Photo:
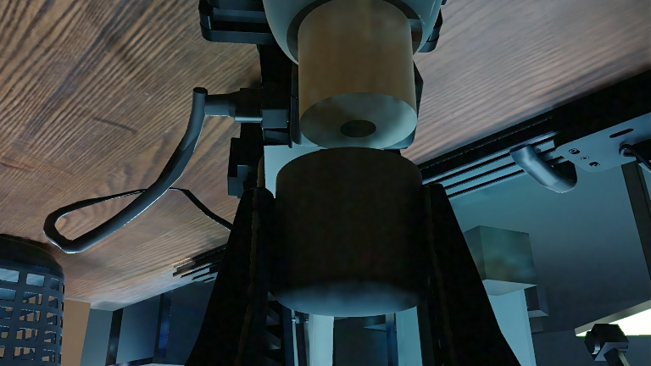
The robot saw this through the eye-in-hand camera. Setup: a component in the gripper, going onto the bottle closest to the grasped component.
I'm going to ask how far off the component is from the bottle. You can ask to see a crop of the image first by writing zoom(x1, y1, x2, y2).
zoom(140, 0, 500, 360)
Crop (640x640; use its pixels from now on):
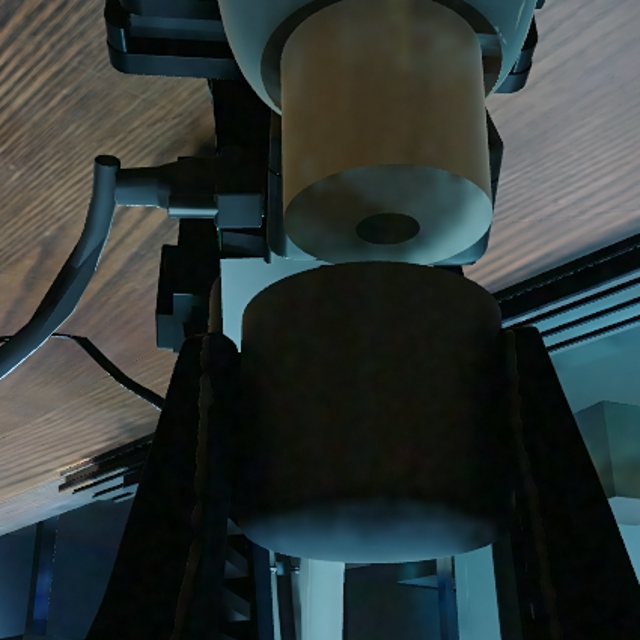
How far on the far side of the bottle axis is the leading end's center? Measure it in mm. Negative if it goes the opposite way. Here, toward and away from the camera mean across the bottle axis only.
+4
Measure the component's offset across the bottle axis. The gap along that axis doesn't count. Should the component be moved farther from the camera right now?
No
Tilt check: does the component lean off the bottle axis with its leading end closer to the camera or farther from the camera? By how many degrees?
farther, 3 deg
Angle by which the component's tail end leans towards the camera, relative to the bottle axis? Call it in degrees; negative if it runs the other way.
+3
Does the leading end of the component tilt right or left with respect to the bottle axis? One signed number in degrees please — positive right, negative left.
0
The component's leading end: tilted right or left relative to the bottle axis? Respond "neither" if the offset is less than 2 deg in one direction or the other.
neither
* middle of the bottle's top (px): (387, 228)
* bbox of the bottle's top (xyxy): [285, 172, 492, 275]
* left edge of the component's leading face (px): (243, 329)
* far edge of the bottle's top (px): (388, 276)
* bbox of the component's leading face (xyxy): [241, 261, 501, 376]
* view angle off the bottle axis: 61 deg
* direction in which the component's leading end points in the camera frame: [0.00, -0.90, 0.44]
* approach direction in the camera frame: [-0.01, -0.92, 0.40]
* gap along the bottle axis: 11 mm
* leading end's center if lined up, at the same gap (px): (391, 310)
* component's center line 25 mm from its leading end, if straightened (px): (377, 526)
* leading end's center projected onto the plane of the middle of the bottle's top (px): (368, 246)
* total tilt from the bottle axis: 3 deg
